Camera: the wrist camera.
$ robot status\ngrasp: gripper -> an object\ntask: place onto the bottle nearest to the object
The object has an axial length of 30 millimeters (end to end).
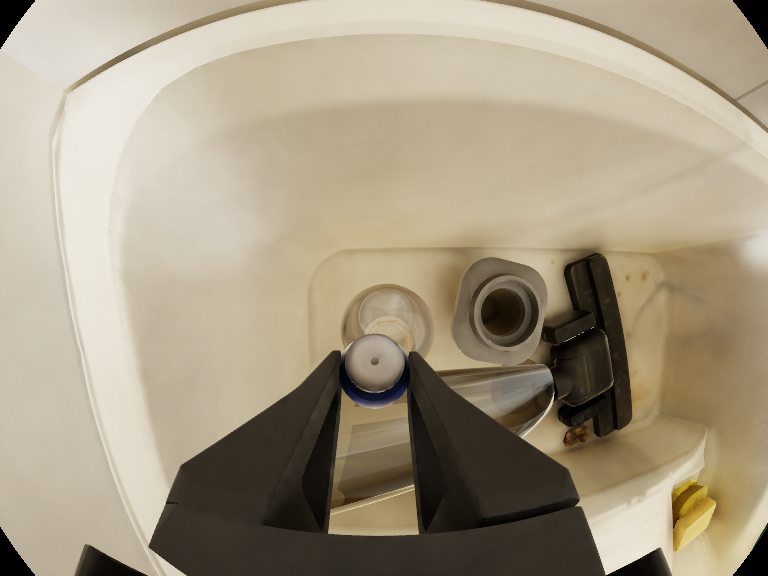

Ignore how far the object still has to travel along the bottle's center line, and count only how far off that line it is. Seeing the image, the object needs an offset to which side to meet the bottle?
The right

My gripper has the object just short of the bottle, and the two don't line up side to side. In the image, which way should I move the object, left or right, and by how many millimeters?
Right, 6 mm

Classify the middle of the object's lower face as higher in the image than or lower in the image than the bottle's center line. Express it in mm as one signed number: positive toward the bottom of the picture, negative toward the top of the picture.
10

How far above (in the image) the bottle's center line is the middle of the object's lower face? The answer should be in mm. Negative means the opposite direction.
-10

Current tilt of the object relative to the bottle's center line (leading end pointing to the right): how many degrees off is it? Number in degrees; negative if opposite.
-1.9

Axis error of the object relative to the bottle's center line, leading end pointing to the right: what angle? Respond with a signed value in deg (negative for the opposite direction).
-1.9

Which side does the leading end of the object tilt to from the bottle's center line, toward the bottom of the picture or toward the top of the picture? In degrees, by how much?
23.4° down

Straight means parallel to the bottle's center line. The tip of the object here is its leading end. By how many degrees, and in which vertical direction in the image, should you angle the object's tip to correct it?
23.4° up

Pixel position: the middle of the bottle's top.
(388, 345)

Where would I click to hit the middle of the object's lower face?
(374, 375)

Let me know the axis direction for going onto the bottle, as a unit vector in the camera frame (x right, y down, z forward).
[0.00, 0.02, 1.00]

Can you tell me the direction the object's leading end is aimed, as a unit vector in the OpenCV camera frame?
[-0.03, 0.42, 0.91]

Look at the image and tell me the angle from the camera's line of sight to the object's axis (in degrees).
8.4

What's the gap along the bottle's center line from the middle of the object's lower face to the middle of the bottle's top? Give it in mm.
Can't tell exactly when looking along the axis: probably 11 to 25 mm. A look from the side would settle it.

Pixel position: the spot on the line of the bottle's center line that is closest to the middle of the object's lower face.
(388, 351)

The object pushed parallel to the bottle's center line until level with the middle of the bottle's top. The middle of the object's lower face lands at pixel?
(375, 366)

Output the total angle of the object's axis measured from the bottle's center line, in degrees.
23.5
